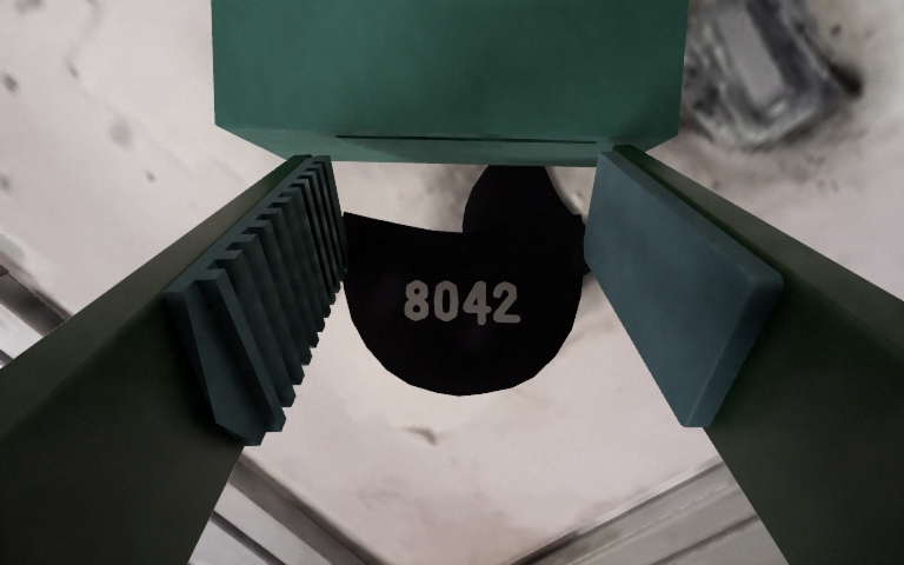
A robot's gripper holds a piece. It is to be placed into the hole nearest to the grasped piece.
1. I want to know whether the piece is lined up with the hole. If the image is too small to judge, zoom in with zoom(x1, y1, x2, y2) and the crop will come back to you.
zoom(160, 50, 630, 520)
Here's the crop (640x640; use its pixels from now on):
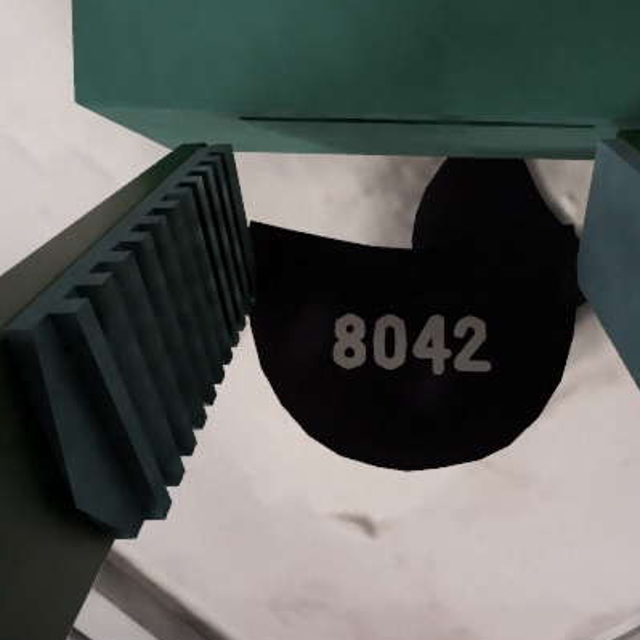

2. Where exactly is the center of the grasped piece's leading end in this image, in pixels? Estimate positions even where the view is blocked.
(411, 220)

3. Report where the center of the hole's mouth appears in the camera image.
(416, 122)

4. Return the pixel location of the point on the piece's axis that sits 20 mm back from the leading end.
(408, 343)

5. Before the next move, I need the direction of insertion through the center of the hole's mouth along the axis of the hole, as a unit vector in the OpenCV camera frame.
[0.03, -0.99, -0.10]

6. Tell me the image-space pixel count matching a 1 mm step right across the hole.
6.6

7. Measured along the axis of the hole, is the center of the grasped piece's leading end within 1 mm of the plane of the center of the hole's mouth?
No

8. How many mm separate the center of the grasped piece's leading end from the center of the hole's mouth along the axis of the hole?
14.4 mm

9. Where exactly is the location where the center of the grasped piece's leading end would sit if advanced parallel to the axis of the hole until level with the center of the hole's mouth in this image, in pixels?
(414, 129)

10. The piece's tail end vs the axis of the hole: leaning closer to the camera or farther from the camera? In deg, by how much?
10 degrees closer

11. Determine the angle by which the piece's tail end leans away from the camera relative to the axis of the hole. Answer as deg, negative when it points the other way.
-10

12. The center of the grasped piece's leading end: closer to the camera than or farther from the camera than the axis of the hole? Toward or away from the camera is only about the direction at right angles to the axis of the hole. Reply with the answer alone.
Farther

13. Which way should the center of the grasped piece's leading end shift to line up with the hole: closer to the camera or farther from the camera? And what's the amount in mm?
4.3 mm closer
